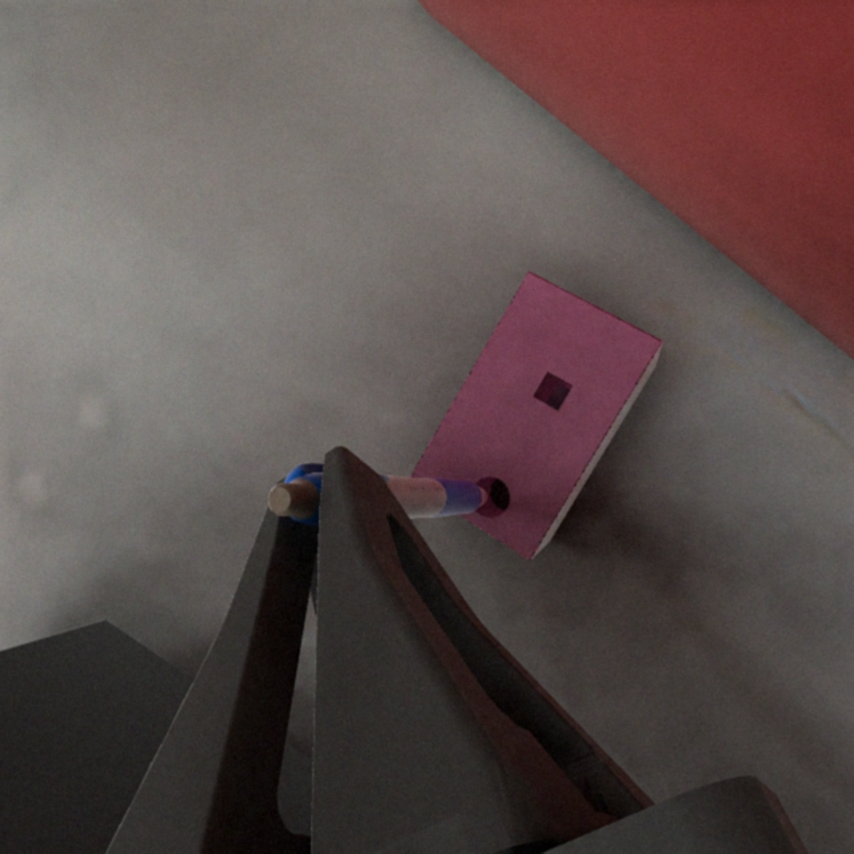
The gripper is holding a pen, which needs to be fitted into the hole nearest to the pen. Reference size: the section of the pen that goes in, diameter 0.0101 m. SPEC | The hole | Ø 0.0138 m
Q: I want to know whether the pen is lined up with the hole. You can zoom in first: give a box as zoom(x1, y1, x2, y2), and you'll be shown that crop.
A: zoom(410, 420, 550, 560)
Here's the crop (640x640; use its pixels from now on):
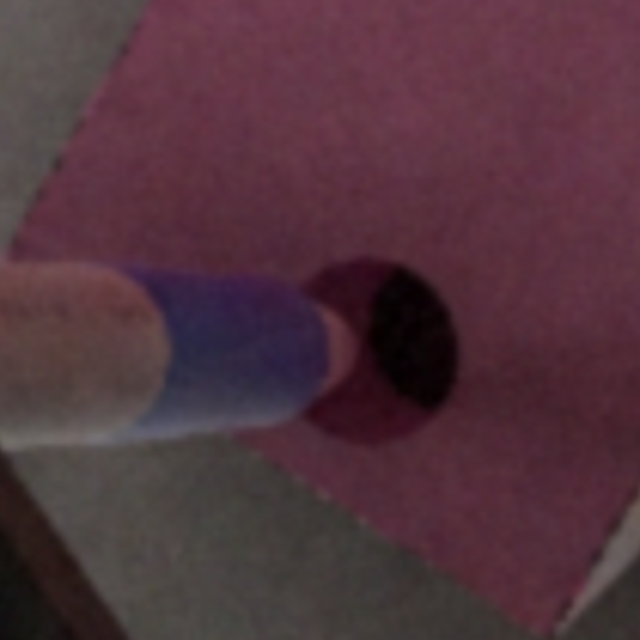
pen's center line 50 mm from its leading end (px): (136, 349)
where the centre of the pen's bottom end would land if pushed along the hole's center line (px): (337, 347)
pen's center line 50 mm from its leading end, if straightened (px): (162, 387)
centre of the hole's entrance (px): (366, 351)

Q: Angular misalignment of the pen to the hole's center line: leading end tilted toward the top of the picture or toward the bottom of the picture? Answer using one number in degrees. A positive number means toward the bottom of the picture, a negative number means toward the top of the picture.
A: 3

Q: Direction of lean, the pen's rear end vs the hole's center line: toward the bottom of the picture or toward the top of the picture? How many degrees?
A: up, 3°

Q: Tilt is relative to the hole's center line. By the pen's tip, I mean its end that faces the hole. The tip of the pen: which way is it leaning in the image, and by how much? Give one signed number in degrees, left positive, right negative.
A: -2°
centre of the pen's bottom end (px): (329, 349)
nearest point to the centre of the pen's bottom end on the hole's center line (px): (358, 353)
